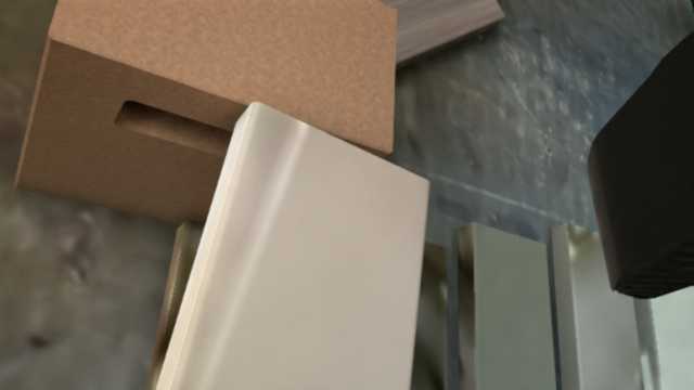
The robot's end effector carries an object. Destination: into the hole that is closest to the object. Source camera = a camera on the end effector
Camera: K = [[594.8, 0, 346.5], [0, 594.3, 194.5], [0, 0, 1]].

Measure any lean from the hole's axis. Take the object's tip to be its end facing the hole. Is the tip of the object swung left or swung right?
It's swung right.
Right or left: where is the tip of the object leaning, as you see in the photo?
right
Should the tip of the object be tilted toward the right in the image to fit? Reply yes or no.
no
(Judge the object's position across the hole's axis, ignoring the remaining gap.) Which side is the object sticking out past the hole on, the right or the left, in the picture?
right
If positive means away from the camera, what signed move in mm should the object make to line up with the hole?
+12.2 mm
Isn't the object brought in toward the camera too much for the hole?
Yes
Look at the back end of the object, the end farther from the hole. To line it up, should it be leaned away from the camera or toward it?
Away
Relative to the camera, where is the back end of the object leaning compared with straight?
Toward the camera
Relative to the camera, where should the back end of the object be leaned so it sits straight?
Away from the camera
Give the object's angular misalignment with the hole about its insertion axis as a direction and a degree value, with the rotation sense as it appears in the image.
anticlockwise 2 deg
